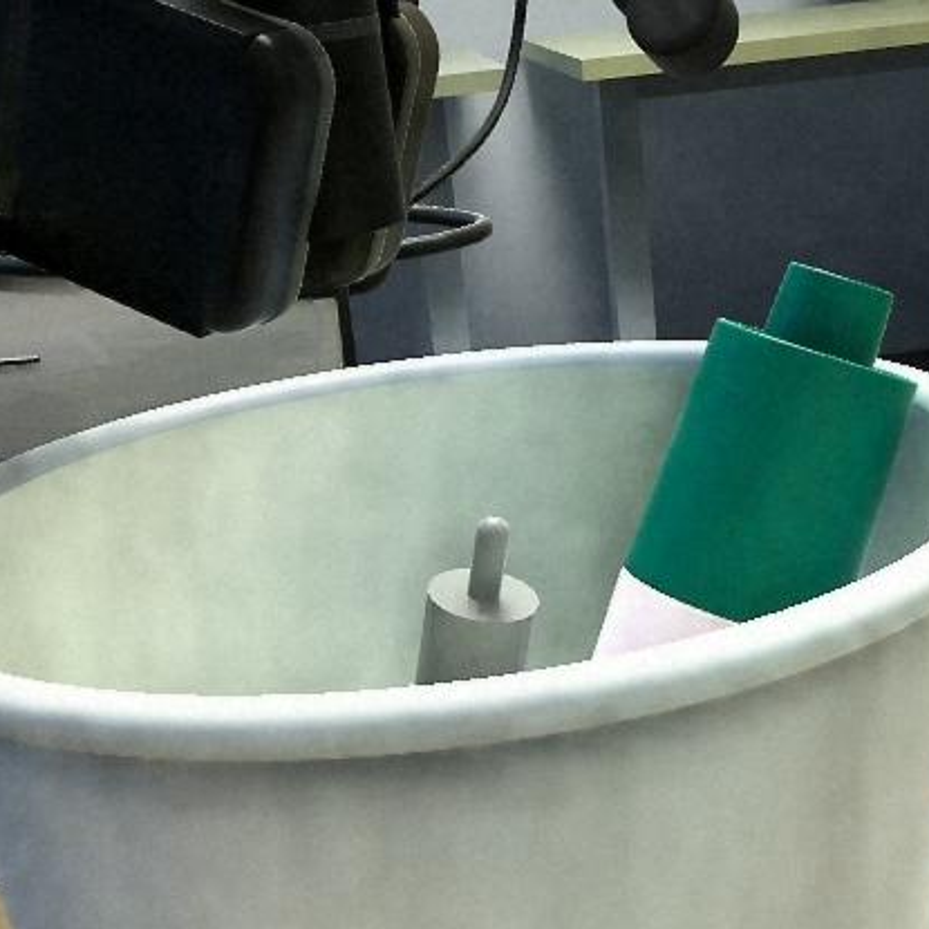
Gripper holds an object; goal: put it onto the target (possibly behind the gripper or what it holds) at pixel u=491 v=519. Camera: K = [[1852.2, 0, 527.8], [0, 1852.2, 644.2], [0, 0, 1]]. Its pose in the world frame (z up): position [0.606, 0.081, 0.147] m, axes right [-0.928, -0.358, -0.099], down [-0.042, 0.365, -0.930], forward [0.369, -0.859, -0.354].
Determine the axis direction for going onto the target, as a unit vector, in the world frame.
[0.00, 0.00, -1.00]
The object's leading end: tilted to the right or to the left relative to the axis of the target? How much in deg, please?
right, 1°
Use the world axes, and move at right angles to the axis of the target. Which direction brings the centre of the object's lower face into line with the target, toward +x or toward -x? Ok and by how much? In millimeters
-x, 8.7 mm
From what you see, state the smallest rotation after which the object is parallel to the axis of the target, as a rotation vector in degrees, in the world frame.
[1, 0, 0]
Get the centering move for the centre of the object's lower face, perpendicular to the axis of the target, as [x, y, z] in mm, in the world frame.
[-8.7, -4.7, 0.0]
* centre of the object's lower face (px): (323, 227)
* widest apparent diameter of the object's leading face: 168 px
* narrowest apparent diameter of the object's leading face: 25 px
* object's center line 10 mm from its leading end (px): (302, 85)
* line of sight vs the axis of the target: 73°
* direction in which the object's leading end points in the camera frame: [0.11, 0.92, 0.37]
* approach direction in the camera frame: [0.10, 0.93, 0.35]
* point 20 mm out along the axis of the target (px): (463, 261)
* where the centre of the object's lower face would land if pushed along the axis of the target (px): (365, 536)
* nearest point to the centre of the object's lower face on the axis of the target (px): (457, 211)
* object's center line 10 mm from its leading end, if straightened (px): (304, 85)
